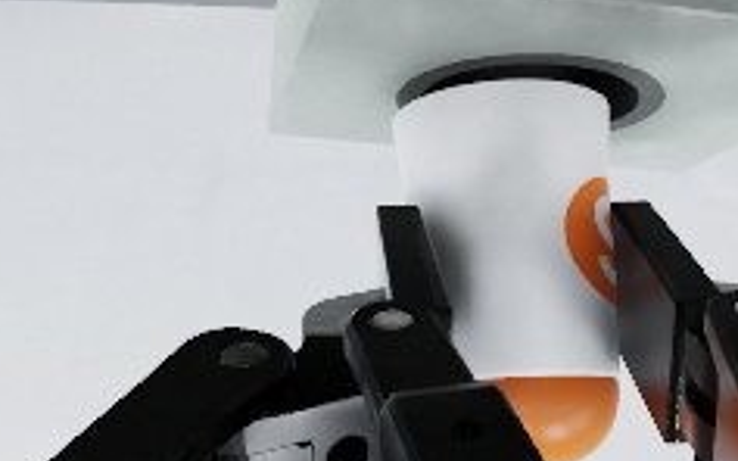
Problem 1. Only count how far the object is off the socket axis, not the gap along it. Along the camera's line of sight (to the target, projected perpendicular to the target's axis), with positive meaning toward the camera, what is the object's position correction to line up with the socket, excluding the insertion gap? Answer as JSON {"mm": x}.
{"mm": -3.0}
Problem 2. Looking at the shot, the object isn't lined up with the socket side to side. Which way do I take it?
Right
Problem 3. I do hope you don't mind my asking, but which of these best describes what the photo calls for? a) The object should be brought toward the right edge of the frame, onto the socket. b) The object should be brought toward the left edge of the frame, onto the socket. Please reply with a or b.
a
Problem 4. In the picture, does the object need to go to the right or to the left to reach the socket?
It needs to go to the right.
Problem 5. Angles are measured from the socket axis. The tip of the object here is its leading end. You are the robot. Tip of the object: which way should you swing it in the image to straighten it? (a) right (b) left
a
